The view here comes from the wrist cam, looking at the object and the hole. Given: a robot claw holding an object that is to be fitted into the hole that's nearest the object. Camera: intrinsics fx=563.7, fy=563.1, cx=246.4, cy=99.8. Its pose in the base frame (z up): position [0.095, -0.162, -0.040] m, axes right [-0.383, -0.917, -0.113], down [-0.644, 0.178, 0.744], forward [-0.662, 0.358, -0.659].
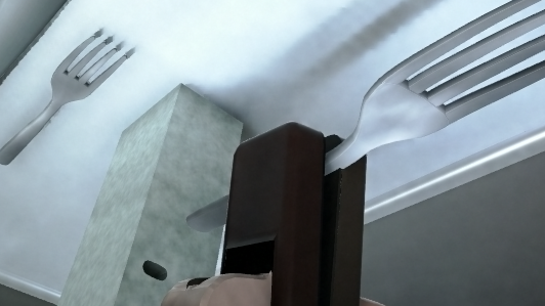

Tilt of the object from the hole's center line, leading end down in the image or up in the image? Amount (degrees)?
up, 1 degree
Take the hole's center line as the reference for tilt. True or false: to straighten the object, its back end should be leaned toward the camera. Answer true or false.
false
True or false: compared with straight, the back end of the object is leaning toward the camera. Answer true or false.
true
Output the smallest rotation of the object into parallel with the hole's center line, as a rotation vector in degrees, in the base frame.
[7, 3, -6]
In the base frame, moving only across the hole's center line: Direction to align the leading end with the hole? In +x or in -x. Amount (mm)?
-x, 3.4 mm
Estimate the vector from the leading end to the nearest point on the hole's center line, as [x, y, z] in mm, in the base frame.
[-3.4, -1.7, 4.1]
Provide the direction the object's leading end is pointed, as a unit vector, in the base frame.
[-0.55, 0.83, -0.13]
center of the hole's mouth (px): [155, 270]
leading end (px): [194, 225]
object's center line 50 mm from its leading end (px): [322, 160]
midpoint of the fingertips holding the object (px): [305, 145]
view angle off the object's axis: 31 degrees
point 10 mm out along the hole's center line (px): [175, 260]
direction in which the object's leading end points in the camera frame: [-0.53, 0.40, 0.74]
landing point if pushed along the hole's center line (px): [146, 251]
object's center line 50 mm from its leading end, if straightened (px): [345, 143]
